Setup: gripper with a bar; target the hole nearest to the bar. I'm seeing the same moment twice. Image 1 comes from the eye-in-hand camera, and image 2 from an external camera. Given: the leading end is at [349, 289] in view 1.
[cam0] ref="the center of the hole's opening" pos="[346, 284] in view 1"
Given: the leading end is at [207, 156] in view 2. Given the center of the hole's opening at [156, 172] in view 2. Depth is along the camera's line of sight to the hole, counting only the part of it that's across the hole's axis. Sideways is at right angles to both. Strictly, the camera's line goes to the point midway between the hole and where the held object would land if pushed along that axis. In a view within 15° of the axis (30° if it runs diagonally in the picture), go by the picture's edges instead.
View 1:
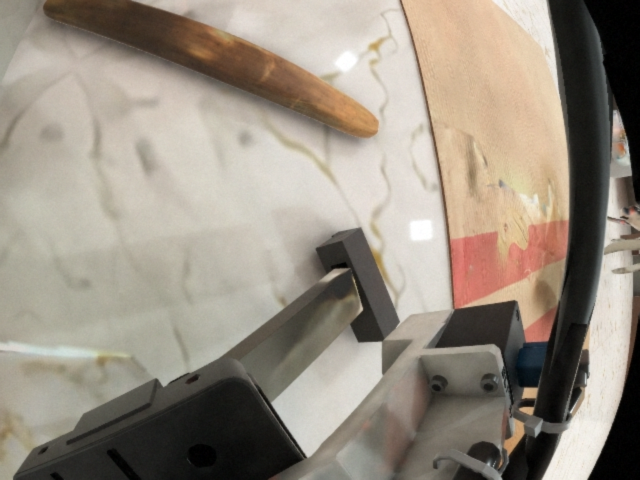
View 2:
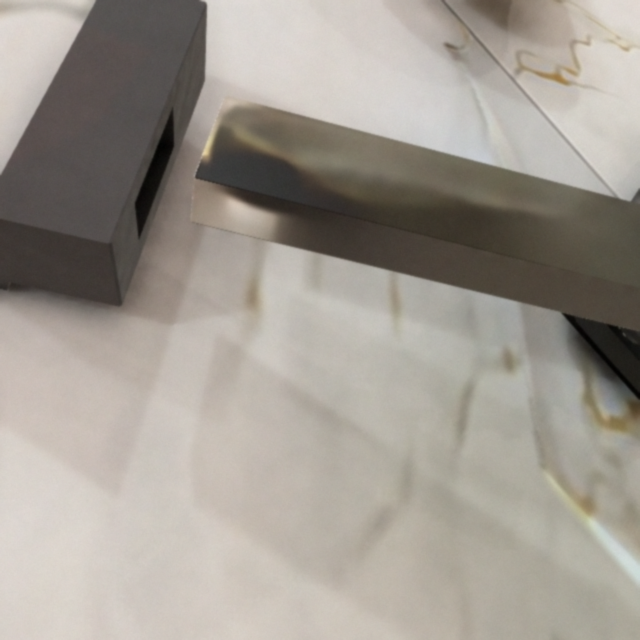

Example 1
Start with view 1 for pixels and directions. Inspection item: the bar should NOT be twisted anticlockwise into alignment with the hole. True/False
False
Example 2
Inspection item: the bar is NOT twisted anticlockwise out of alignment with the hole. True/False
True
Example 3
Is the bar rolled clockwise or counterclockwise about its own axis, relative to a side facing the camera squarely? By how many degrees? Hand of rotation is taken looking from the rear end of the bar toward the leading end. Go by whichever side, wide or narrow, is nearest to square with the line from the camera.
35° clockwise
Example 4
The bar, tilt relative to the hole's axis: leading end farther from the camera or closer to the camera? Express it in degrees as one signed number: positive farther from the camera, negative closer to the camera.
-1
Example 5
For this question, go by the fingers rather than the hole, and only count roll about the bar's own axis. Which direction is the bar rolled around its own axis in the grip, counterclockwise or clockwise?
Clockwise
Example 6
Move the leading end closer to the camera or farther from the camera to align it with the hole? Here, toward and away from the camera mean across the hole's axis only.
Farther
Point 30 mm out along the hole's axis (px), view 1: [325, 303]
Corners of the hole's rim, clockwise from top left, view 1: [330, 265], [345, 262], [363, 302], [347, 304]
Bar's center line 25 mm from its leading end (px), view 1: [329, 307]
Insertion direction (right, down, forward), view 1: [0.57, -0.36, 0.74]
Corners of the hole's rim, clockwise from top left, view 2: [173, 105], [174, 146], [138, 240], [134, 203]
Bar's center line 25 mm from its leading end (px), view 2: [303, 180]
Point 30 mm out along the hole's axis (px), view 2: [265, 198]
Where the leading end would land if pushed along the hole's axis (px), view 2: [152, 143]
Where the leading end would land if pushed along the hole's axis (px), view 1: [358, 280]
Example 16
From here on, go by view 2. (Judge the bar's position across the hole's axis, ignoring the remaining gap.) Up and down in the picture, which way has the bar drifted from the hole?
Up
